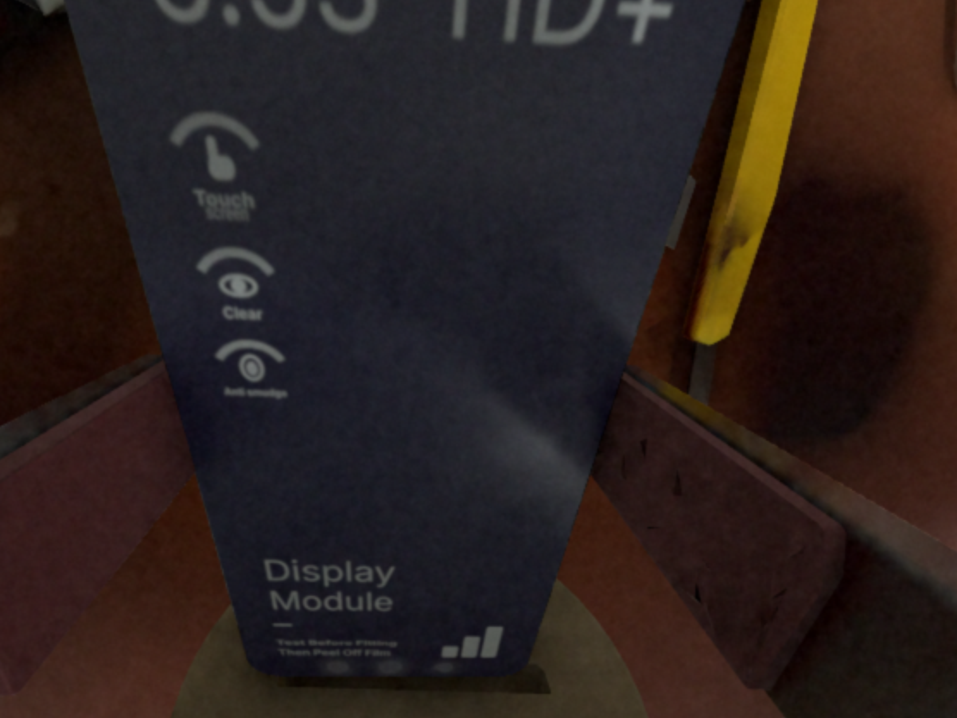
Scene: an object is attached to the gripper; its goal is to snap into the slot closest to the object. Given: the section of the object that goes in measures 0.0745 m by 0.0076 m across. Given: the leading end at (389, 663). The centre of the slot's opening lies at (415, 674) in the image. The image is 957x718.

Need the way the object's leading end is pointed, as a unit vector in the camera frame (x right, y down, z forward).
[-0.05, 0.86, 0.50]
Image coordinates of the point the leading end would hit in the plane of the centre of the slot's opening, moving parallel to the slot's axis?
(388, 672)
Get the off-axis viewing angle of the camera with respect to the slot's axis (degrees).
33°
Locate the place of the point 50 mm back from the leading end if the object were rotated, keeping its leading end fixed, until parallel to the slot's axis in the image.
(396, 523)
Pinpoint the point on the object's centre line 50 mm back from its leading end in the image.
(393, 542)
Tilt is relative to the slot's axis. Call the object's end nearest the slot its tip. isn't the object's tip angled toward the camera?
no
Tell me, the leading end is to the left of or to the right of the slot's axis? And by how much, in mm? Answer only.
Left, 7.5 mm
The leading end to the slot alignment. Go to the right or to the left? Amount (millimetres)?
Right, 7.5 mm
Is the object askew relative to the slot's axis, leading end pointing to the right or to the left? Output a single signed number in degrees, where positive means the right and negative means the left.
0
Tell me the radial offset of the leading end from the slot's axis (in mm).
7.5 mm
